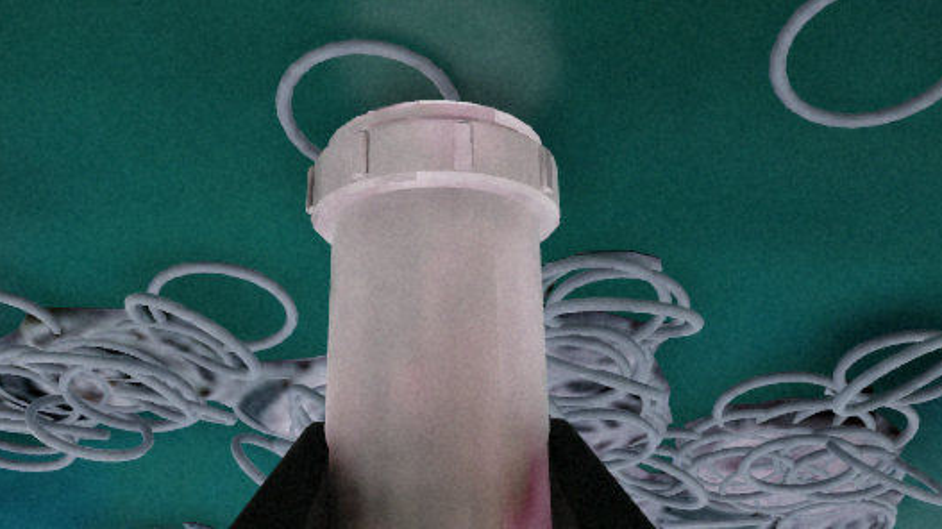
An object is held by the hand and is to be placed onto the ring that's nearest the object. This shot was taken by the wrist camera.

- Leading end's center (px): (435, 149)
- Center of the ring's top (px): (368, 118)
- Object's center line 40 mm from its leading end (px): (437, 481)
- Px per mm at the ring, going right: 7.8
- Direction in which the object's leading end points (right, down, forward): [-0.01, -0.92, 0.38]
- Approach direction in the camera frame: [0.04, -0.75, 0.66]
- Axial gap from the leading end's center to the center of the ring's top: 5.9 mm
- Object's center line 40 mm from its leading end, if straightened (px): (412, 443)
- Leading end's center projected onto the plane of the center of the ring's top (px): (437, 116)
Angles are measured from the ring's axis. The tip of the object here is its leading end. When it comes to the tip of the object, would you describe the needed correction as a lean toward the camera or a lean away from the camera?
Away
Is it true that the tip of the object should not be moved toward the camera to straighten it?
Yes
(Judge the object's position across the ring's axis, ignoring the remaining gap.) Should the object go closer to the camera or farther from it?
Farther
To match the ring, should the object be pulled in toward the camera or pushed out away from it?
Pushed out
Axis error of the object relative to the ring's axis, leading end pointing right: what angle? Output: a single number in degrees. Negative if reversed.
-5
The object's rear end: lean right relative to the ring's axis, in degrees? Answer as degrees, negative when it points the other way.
5
